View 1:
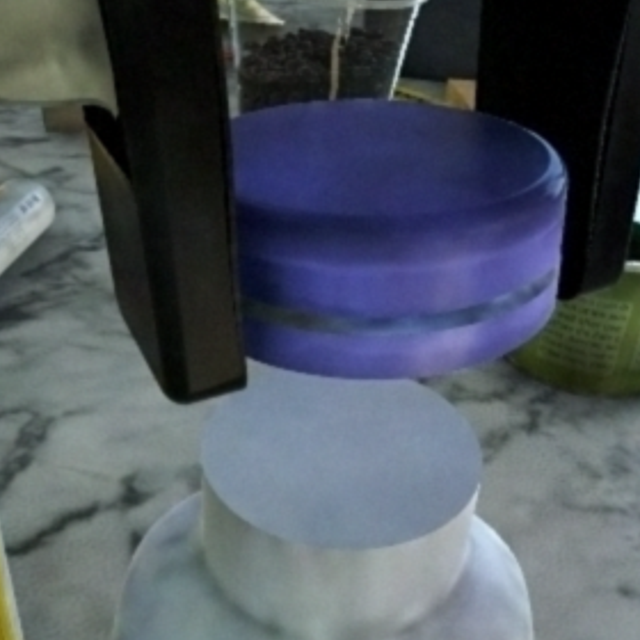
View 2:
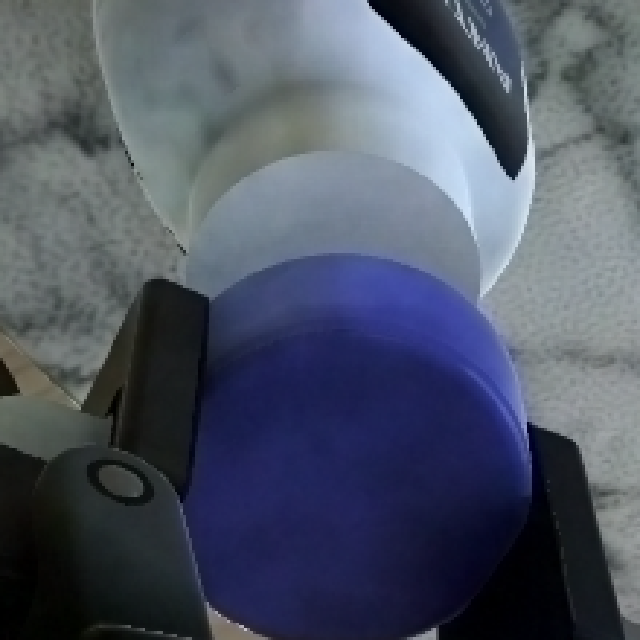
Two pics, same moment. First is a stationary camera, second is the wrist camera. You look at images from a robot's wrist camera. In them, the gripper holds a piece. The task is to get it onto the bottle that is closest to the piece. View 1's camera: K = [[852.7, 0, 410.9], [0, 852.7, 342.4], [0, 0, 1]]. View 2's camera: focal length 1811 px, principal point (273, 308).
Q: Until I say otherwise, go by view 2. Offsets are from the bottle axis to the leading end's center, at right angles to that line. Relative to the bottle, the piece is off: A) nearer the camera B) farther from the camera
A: B
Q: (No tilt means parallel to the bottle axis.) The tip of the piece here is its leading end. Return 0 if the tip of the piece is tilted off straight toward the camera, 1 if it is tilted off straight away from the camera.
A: 1
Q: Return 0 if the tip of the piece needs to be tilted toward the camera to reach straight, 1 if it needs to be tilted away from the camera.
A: 0
